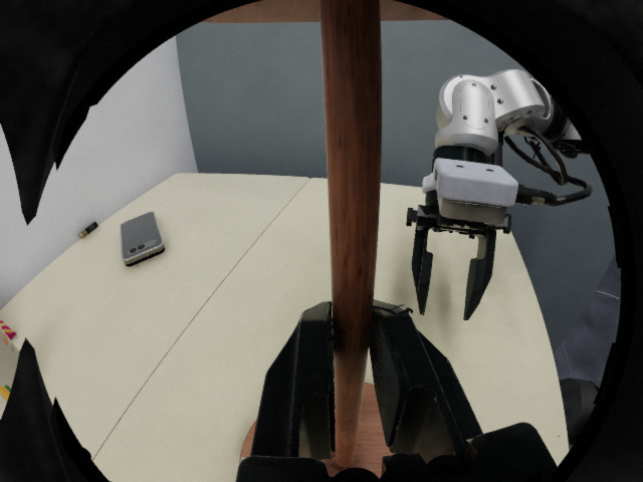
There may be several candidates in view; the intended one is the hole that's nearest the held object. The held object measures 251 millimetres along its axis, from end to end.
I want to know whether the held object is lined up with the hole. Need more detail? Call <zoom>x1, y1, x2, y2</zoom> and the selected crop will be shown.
<zoom>280, 372, 390, 482</zoom>
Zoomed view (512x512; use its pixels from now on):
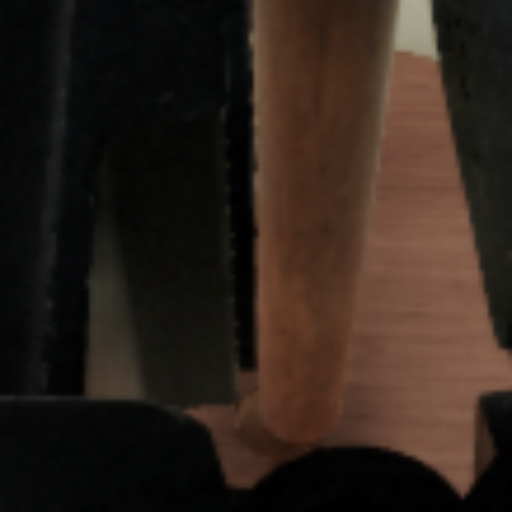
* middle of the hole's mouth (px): (277, 420)
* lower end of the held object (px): (301, 408)
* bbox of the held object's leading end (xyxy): [261, 374, 341, 443]
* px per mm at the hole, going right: 6.7
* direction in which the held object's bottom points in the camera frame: [0.05, 0.85, 0.52]
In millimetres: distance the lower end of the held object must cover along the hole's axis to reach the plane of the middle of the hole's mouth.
Hard to tell when looking along the axis: roughly 0 to 19 mm. A side view would help.
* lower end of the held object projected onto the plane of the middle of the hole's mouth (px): (301, 412)
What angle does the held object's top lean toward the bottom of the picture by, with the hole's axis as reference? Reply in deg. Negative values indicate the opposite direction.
-3
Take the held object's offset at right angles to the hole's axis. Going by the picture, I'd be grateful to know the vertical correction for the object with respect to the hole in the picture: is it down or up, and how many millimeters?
Down, 1.2 mm
